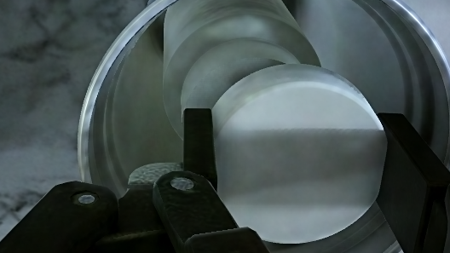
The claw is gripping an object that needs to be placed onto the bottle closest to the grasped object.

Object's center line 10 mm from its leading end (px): [295, 162]
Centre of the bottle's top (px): [251, 123]
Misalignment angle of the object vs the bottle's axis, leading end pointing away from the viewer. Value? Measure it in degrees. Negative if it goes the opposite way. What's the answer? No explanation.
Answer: 0
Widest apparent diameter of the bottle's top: 141 px
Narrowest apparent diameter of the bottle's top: 125 px
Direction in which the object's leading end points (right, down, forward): [0.00, -0.37, 0.93]
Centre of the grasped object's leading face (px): [288, 144]
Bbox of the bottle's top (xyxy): [181, 57, 322, 184]
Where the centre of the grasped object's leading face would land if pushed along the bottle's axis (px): [280, 123]
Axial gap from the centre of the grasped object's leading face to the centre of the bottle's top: 13.1 mm
